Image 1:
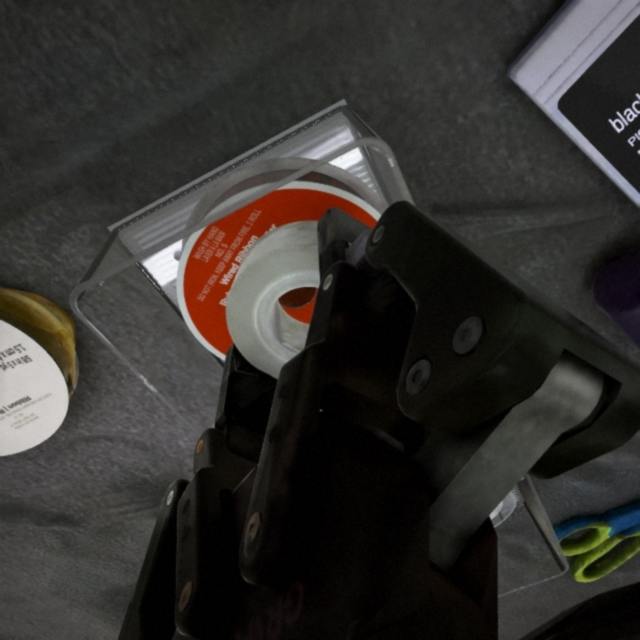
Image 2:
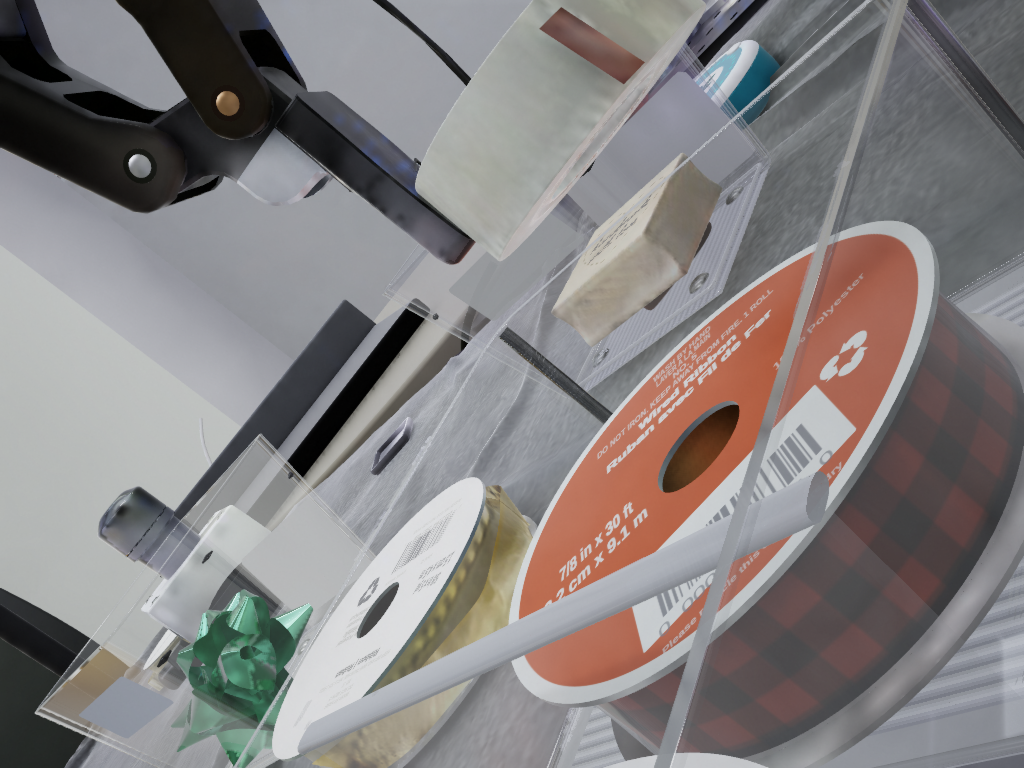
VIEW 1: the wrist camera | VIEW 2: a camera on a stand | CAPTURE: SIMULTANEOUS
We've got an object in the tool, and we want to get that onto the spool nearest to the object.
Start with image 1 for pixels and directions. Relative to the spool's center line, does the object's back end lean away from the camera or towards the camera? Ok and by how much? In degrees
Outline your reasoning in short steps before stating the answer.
If it were straight, the object would be seen about 35° from end-on
It's seen about 31° from end-on
Its back end leans 35 - 31 = 4° towards the camera, so its leading end points away from the camera
Answer: Towards, 4°

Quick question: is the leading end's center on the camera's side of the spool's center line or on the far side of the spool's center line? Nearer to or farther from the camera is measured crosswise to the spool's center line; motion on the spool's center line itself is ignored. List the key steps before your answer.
Image 1: leading end at (320, 293), spool at (294, 290)
Image 2: leading end at (602, 136), spool at (696, 445)
Let g be the gap along the axis, d the offset away from image 1's camera, and s the offset to the right in image 1
s ≈ 9.5 mm
In image 1 it looks 2.3 mm out along the axis: 0.56 g + 0.83 d - 0.03 s = 2.3
In image 2 it looks 44.1 mm out along the axis: 0.93 g - 0.16 d - 0.32 s = 44.1
Solving: g = 45.9 mm, d = -27.9 mm
Answer: Camera's side

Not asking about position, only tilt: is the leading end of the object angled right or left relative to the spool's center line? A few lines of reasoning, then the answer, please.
Leading end at (320, 293)
10 mm back along its center line: (318, 309)
If it were straight, that would be at (323, 311)
The difference has a component of 5.0 px left
At about 3.07 px/mm, that's 5.0 / 3.07 = 1.6 mm
Its back end leans asin(1.6 / 10) = 9° that way, so its leading end points right
Answer: Right

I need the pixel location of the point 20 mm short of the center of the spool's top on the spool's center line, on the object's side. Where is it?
(298, 318)

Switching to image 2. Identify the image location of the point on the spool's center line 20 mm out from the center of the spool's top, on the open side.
(609, 372)

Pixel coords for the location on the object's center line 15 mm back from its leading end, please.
(532, 77)

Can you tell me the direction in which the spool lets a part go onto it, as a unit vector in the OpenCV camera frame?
[0.76, 0.62, 0.20]

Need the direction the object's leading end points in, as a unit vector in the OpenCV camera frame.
[0.77, 0.64, 0.02]

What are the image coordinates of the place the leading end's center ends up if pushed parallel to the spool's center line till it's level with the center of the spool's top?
(799, 311)

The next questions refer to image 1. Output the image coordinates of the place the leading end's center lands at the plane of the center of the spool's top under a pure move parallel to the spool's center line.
(307, 230)
